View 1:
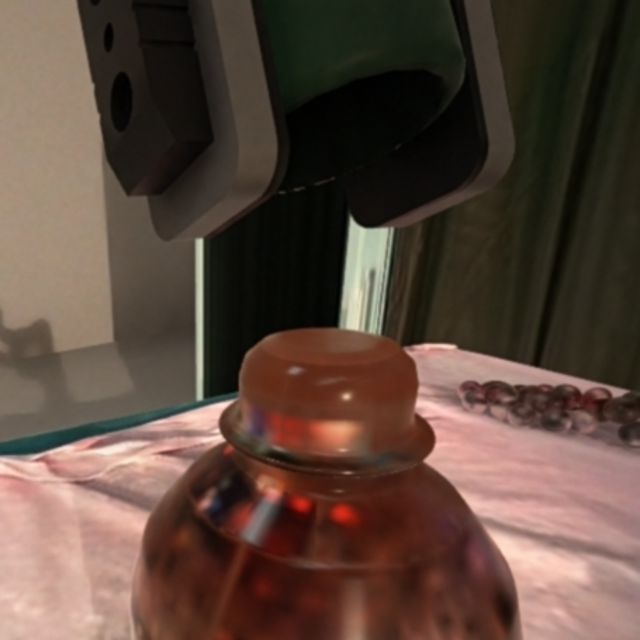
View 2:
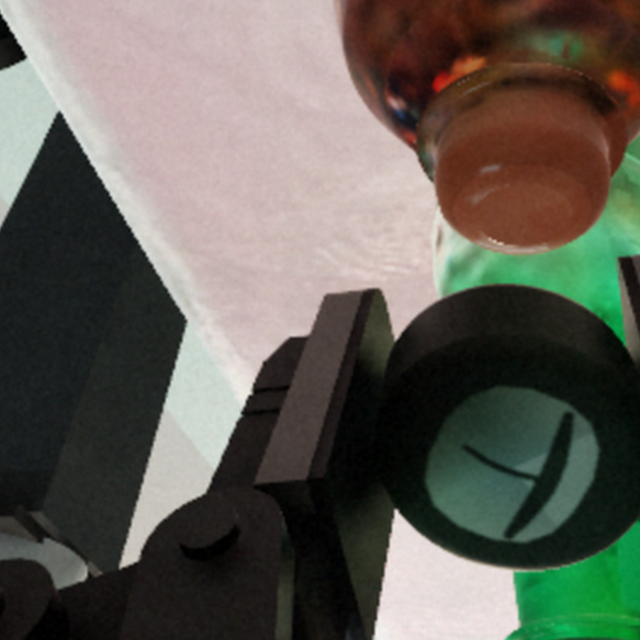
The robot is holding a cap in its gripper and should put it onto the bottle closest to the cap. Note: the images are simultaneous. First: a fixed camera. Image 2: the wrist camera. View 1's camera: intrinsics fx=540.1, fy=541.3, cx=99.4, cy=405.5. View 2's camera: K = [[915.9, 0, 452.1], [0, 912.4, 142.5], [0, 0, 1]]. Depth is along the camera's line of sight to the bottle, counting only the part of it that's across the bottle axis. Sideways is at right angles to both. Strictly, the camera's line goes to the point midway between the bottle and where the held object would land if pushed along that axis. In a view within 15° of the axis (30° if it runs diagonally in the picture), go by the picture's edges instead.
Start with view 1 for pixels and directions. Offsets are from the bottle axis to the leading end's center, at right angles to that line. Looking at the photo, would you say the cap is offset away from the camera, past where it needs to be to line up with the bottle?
No
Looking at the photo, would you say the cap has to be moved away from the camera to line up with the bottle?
Yes
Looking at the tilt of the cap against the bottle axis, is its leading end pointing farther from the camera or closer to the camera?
Closer
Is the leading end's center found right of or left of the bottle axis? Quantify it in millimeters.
Left, 2 mm
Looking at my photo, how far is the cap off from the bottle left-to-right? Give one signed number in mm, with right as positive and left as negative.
-2 mm
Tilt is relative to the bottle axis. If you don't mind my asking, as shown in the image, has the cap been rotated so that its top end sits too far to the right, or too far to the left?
Its top end sits 17.1° too far to the left.
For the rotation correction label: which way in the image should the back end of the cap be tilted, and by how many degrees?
Right, 17.1°
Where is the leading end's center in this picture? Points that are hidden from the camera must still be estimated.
(332, 144)
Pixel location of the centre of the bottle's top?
(327, 339)
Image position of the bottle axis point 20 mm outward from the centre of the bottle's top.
(339, 201)
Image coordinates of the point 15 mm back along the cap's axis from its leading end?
(306, 40)
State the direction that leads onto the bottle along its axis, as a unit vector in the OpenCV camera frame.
[0.08, 0.92, 0.38]
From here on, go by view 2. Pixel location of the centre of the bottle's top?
(522, 216)
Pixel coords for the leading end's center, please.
(510, 386)
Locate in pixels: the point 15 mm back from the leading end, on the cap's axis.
(509, 462)
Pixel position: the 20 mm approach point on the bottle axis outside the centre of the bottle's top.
(527, 333)
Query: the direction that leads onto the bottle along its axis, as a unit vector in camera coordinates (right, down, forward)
[0.03, -0.70, 0.71]
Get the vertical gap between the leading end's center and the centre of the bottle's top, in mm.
27 mm
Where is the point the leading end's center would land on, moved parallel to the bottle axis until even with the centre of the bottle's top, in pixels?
(507, 218)
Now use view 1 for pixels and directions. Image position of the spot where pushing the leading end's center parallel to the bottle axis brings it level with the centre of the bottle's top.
(316, 342)
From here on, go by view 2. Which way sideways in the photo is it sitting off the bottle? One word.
left
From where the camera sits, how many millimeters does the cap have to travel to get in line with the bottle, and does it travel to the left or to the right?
2 mm, to the right
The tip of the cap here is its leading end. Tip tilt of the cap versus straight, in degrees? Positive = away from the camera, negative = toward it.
+27.7°
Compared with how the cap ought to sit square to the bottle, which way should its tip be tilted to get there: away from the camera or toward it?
Toward it
